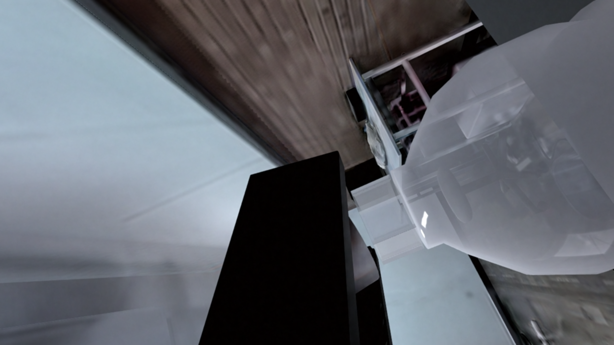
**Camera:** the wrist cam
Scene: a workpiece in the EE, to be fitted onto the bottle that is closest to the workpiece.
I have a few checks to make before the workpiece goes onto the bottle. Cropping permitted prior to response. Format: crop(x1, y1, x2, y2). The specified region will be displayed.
crop(250, 160, 430, 340)
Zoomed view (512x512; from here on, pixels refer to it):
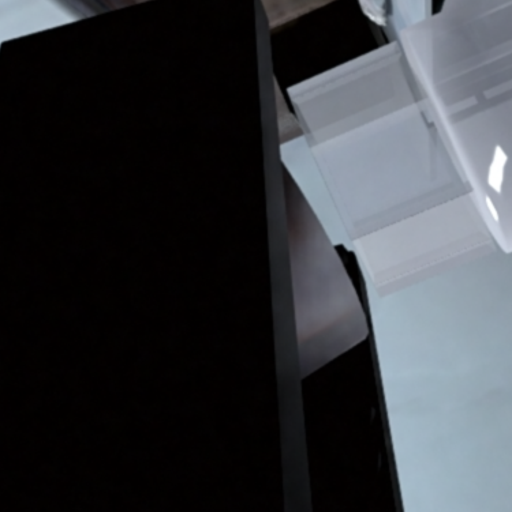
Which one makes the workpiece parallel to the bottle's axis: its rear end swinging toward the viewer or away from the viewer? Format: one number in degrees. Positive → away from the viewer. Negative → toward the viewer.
14
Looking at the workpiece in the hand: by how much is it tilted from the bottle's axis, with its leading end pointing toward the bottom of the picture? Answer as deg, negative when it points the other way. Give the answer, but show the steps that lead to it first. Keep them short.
Leading end at [286, 209]
10 mm back along its center line: [208, 255]
If it were straight, that would be at [204, 244]
The difference has a component of 12.3 px toward the bottom of the picture
At about 9.19 px/mm, that's 12.3 / 9.19 = 1.3 mm
Its rear end leans asin(1.3 / 10) = 7° that way, so its leading end points toward the top of the picture
Answer: -7
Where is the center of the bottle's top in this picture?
[333, 188]
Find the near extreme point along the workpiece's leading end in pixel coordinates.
[305, 196]
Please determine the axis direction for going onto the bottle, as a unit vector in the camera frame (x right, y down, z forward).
[0.90, -0.41, -0.14]
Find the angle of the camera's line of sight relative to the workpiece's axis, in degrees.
82 deg
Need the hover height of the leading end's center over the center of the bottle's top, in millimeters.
5.5 mm
